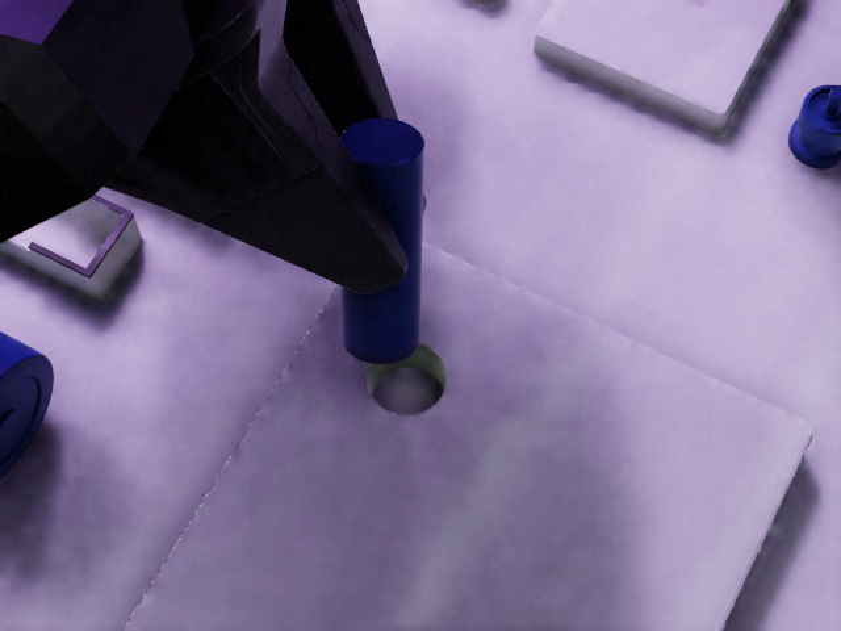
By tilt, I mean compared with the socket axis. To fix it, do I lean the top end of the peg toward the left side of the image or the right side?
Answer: Left side

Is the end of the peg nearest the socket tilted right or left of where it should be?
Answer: left

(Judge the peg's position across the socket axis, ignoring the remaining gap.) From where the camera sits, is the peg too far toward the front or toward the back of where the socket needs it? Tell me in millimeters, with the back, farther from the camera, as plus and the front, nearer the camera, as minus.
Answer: +2.1 mm

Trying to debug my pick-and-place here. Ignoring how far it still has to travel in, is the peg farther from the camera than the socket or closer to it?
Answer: Farther

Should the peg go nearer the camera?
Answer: Yes

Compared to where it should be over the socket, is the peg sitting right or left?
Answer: left

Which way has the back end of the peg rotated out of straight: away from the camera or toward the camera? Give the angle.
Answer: Away from the camera, 24°

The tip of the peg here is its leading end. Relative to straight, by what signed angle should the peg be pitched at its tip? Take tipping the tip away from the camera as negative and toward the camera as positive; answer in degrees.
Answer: -24°
